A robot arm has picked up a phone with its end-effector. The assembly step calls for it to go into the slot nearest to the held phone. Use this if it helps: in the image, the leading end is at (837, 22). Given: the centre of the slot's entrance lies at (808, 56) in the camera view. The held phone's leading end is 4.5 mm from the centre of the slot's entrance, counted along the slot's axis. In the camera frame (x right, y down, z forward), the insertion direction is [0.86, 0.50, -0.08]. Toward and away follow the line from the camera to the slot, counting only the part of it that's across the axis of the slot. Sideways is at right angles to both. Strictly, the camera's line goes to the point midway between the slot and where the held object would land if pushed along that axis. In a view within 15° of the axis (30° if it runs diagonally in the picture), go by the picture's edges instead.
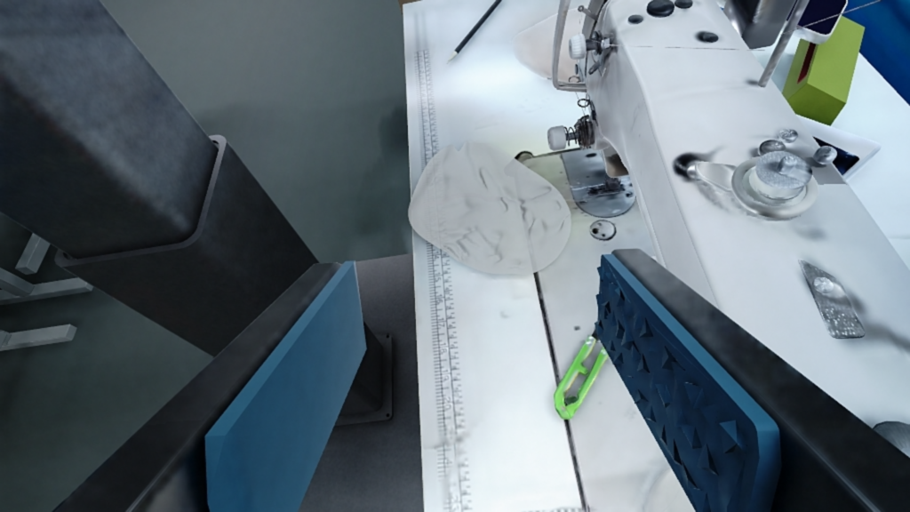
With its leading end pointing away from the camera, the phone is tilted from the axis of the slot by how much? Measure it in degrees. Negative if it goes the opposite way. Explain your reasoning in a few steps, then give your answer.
If it were straight, the phone would be seen about 74° from end-on
It's seen about 84° from end-on
Its back end leans 84 - 74 = 10° further from the camera, so its leading end points nearer to the camera
=> -10
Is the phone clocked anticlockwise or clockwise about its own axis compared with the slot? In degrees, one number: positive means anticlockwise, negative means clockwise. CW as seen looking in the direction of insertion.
0
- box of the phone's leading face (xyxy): [824, 0, 849, 44]
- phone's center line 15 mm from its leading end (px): (821, 16)
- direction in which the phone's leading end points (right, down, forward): [0.81, 0.52, -0.27]
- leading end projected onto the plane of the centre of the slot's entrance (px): (841, 24)
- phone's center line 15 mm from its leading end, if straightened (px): (823, 15)
